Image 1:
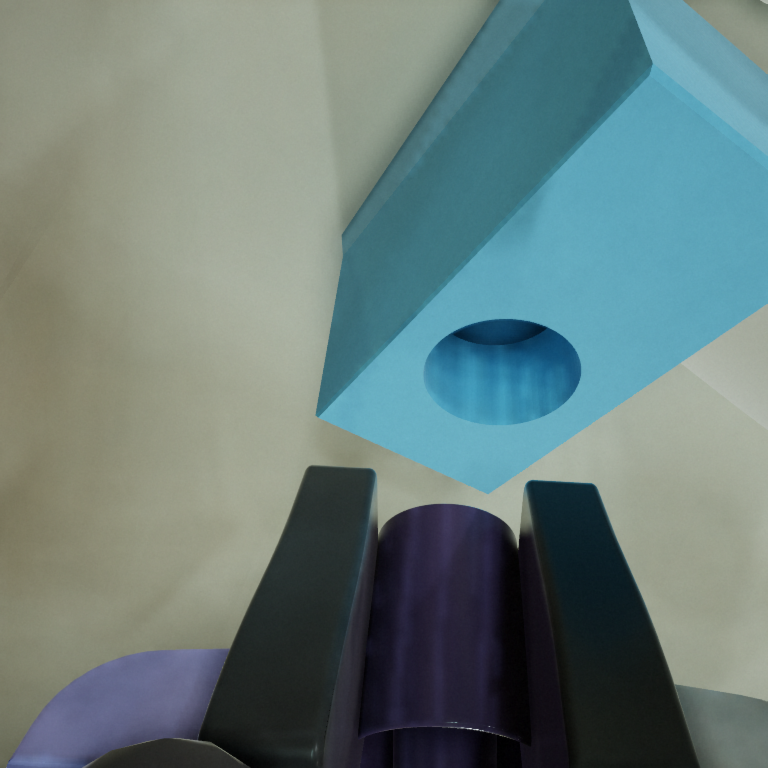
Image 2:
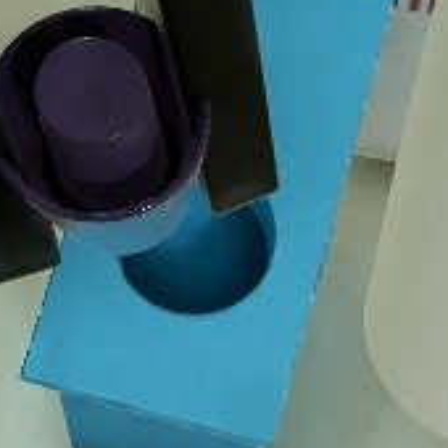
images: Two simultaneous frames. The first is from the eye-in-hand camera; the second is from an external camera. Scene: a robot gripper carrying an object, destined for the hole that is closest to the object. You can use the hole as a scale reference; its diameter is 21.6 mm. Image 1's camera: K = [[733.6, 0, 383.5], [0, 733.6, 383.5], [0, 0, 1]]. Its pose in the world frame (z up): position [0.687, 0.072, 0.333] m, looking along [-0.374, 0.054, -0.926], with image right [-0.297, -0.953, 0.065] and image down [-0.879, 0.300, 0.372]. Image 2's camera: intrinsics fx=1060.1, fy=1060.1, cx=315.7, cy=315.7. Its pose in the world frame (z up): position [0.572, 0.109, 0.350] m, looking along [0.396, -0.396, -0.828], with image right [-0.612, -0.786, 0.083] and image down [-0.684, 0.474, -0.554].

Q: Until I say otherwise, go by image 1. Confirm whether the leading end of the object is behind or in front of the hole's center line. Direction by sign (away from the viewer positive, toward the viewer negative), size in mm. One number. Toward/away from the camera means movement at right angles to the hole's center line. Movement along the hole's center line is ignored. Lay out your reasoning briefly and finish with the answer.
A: Leading end at (446, 541), hole at (501, 376)
Gap along the axis ≈ 27.7 mm
Pushed straight in, it lands at (449, 362)
Its miss has a component of 14.6 px toward the viewer
Scale that way ≈ 4.98 px/mm
Offset = 14.6 / 4.98 = 2.9 mm
Final answer: -2.9
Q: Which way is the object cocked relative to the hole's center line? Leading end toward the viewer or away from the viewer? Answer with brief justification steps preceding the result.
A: Leading end at (446, 541)
20 mm back along its center line: (444, 728)
If it were straight, that would be at (443, 730)
The difference has a component of 1.9 px toward the viewer
At about 3.52 px/mm, that's 1.9 / 3.52 = 0.5 mm
Its rear end leans asin(0.5 / 20) = 1° that way, so its leading end points away from the viewer
Final answer: Away
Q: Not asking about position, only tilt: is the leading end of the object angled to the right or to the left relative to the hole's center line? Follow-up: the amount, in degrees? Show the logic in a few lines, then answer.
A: Leading end at (446, 541)
20 mm back along its center line: (444, 728)
If it were straight, that would be at (443, 730)
The difference has a component of 1.6 px to the right
At about 10.76 px/mm, that's 1.6 / 10.76 = 0.1 mm
Its rear end leans asin(0.1 / 20) = 0° that way
Final answer: 0°
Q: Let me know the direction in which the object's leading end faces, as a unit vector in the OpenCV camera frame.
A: [0.07, -0.72, 0.69]
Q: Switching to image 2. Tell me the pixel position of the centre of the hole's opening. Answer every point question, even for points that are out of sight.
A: (194, 233)
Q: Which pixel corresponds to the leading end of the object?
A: (119, 183)
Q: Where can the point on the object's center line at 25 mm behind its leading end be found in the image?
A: (95, 103)
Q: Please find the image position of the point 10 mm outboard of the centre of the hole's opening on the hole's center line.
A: (193, 218)
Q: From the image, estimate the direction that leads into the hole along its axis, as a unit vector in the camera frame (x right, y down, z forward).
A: [-0.11, 0.11, 0.99]
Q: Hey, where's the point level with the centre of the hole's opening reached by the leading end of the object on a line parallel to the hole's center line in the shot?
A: (135, 233)
